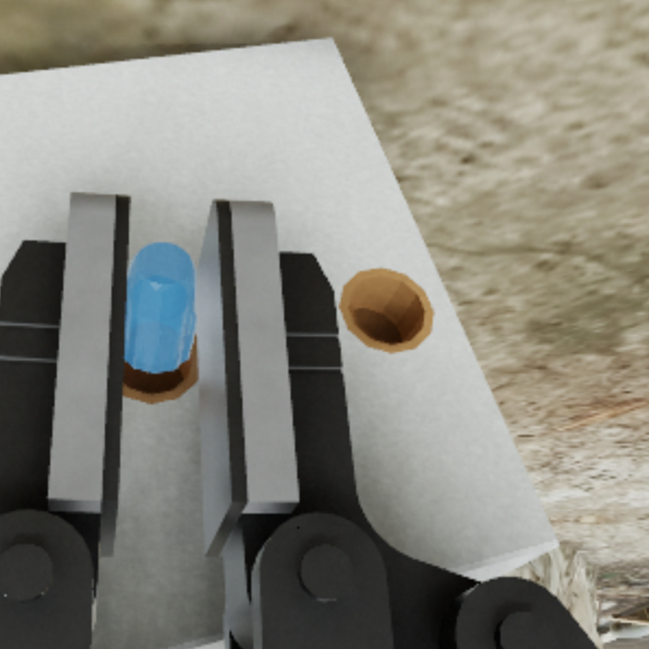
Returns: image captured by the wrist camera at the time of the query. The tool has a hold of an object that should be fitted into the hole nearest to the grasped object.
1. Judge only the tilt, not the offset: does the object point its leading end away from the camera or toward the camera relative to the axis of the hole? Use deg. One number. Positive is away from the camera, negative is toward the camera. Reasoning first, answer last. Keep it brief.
If it were straight, the object would be seen about 28° from end-on
It's seen about 37° from end-on
Its back end leans 37 - 28 = 9° away from the camera, so its leading end points toward the camera
Answer: -9
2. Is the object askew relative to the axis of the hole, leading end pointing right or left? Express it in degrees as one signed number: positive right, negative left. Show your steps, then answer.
Leading end at (153, 342)
10 mm back along its center line: (159, 297)
If it were straight, that would be at (160, 308)
The difference has a component of 2.6 px left
At about 7.51 px/mm, that's 2.6 / 7.51 = 0.3 mm
Its back end leans asin(0.3 / 10) = 2° that way, so its leading end points right
Answer: 2
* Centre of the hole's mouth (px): (151, 355)
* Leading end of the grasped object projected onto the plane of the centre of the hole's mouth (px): (152, 351)
